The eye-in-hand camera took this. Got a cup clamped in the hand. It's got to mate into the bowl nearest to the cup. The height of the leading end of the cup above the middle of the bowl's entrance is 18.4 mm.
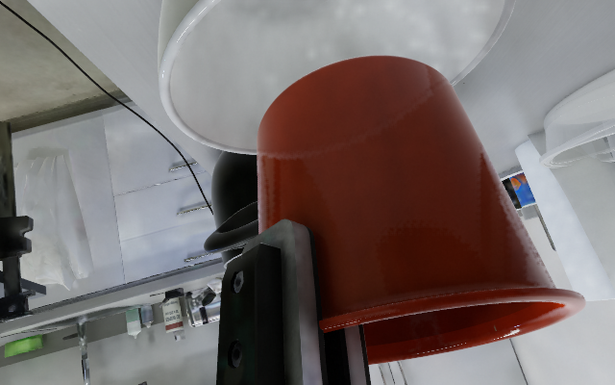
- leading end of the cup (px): [354, 133]
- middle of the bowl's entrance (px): [338, 83]
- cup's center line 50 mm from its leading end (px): [383, 249]
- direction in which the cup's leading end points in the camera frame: [-0.12, -0.85, 0.52]
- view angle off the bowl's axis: 61°
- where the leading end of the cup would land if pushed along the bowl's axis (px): [342, 93]
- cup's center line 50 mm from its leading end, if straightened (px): [394, 255]
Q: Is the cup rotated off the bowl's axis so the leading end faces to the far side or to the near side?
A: far side
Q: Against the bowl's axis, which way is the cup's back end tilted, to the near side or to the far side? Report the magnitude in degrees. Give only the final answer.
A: near side, 18°
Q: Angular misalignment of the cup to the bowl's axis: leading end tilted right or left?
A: right
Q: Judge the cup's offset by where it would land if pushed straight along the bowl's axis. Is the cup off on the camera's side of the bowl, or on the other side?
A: the other side
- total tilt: 18°
